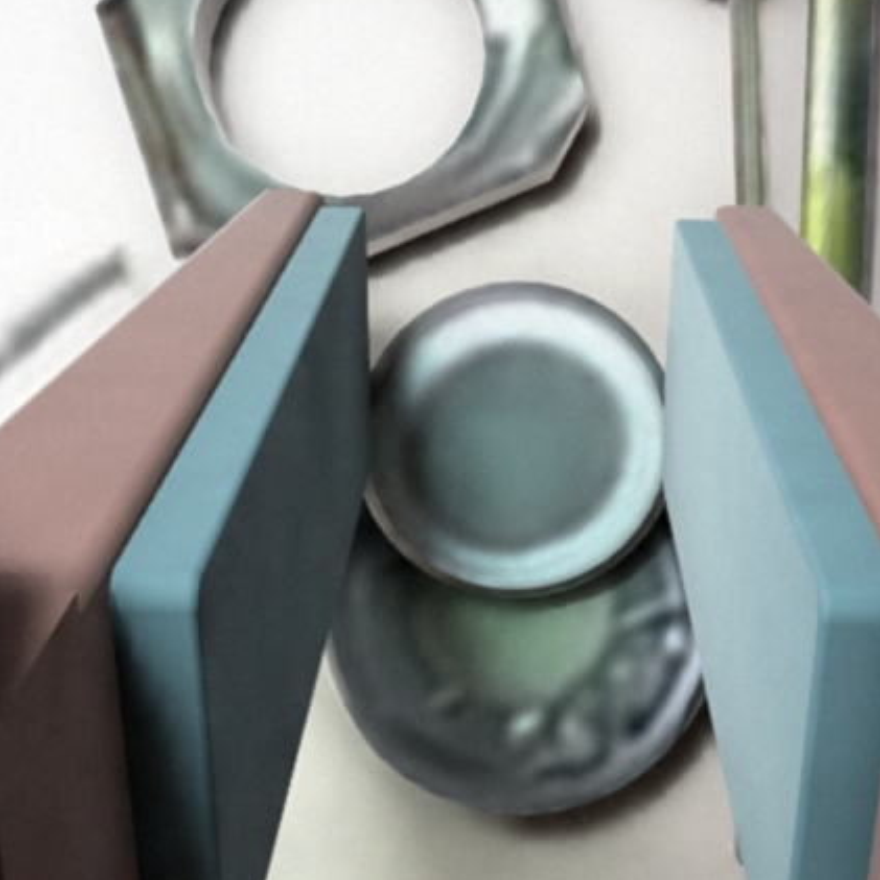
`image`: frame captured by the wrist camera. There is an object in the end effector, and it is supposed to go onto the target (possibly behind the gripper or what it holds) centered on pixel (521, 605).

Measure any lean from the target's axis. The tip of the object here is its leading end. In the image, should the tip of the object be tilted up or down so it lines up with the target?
down

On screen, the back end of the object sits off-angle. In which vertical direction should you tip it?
Up

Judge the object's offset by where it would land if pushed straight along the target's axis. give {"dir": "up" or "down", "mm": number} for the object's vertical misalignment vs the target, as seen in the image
{"dir": "up", "mm": 12.8}

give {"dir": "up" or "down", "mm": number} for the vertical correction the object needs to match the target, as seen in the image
{"dir": "down", "mm": 12.8}

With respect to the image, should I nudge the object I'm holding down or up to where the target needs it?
down
